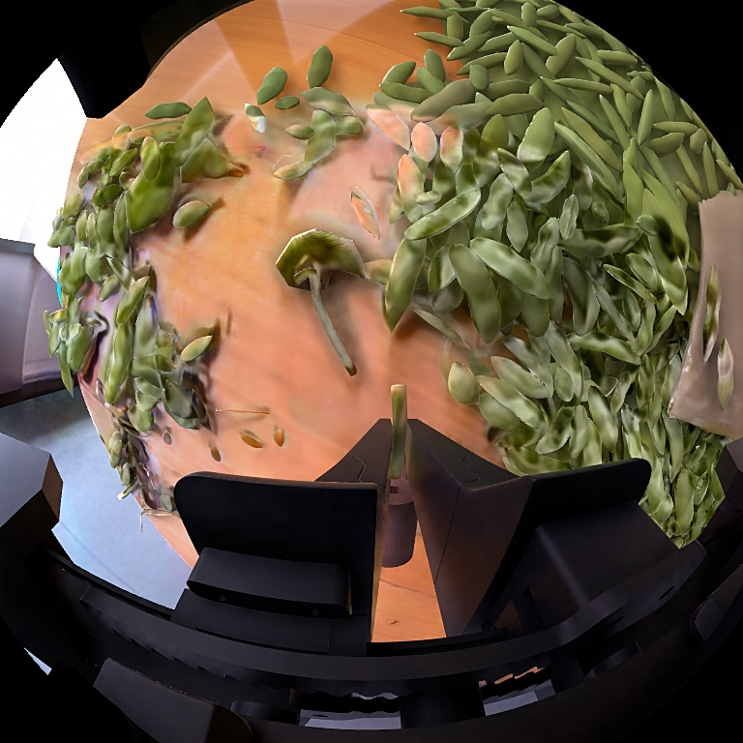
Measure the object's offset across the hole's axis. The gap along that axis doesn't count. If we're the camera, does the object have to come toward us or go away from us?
away from us
